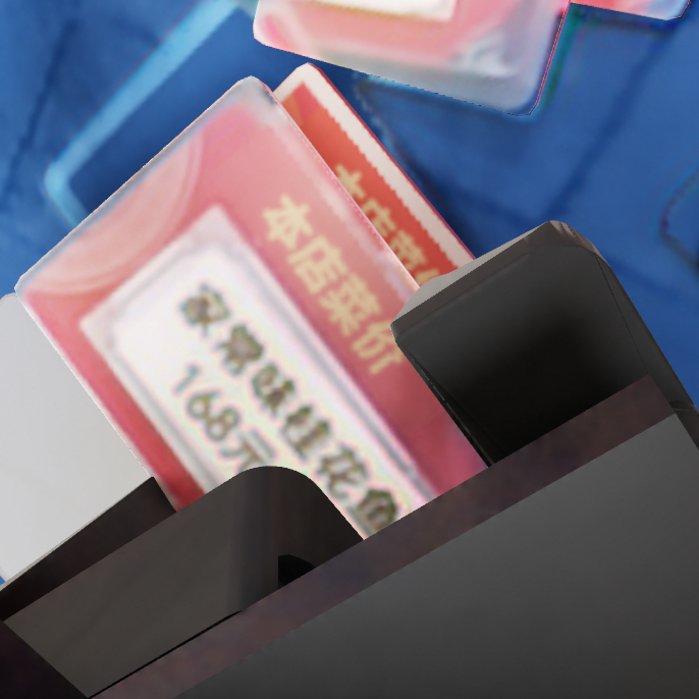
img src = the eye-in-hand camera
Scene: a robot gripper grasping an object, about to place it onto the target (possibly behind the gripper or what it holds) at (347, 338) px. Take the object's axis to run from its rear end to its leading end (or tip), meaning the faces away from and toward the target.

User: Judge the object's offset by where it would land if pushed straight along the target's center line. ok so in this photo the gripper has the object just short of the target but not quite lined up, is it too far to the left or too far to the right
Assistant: too far to the left
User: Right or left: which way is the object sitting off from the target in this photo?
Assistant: left
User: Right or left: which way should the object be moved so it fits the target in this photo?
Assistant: right
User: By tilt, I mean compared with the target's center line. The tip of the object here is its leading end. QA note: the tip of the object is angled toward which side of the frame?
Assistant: Left
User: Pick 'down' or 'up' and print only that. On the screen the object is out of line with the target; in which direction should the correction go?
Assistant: up
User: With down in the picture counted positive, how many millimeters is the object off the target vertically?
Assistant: 4 mm
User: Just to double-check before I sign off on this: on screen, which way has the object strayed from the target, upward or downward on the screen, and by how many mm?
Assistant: Downward, 4 mm
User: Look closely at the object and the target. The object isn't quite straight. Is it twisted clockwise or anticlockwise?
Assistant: clockwise
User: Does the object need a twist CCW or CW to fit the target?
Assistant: It needs a 2° twist CCW.
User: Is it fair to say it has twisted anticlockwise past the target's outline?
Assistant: No
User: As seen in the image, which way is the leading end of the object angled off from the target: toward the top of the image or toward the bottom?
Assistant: bottom
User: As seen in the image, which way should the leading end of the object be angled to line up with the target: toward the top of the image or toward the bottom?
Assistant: top
